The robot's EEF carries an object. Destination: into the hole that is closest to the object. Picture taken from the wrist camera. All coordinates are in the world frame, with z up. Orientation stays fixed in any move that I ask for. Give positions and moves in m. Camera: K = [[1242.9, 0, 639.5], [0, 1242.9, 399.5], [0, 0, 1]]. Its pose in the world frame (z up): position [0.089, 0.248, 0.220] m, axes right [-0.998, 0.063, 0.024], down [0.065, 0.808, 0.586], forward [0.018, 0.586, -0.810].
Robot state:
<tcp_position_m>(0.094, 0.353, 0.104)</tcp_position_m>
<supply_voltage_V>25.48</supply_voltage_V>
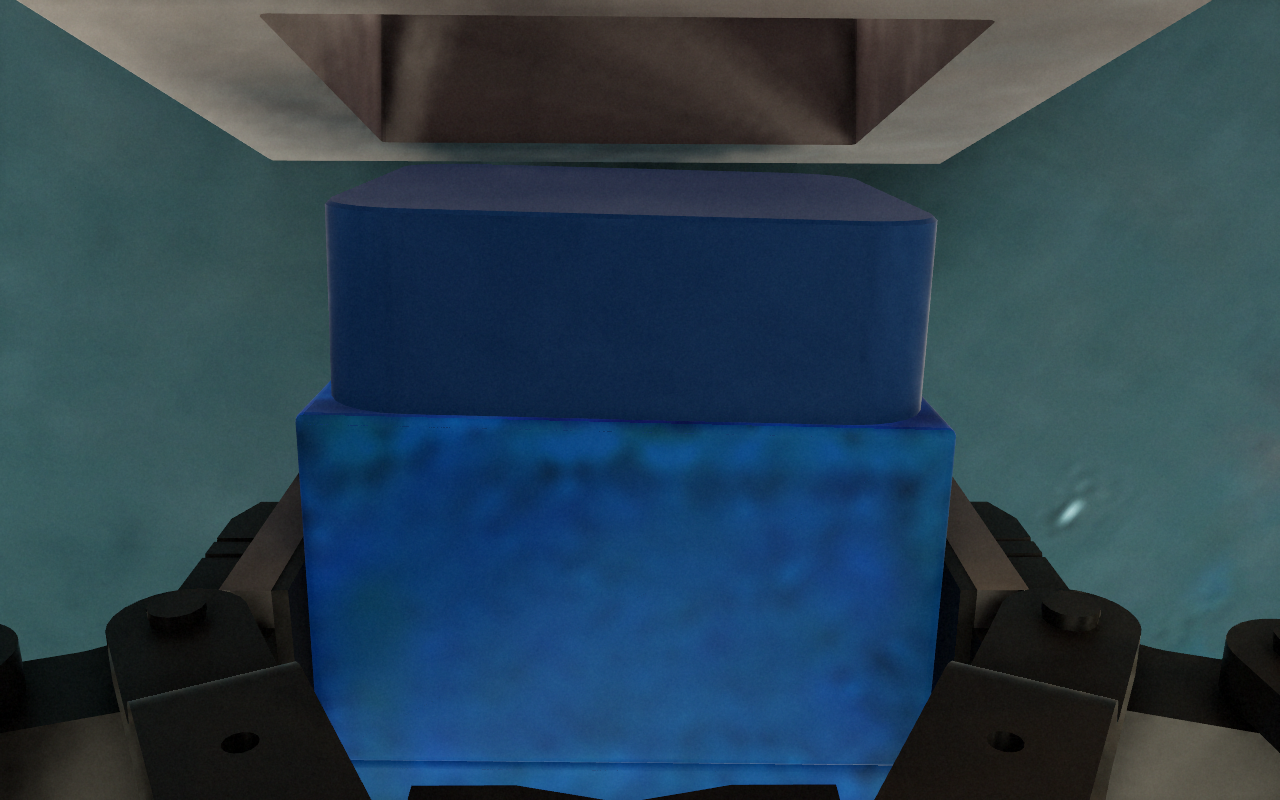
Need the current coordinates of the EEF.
(0.094, 0.353, 0.104)
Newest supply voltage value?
25.48 V
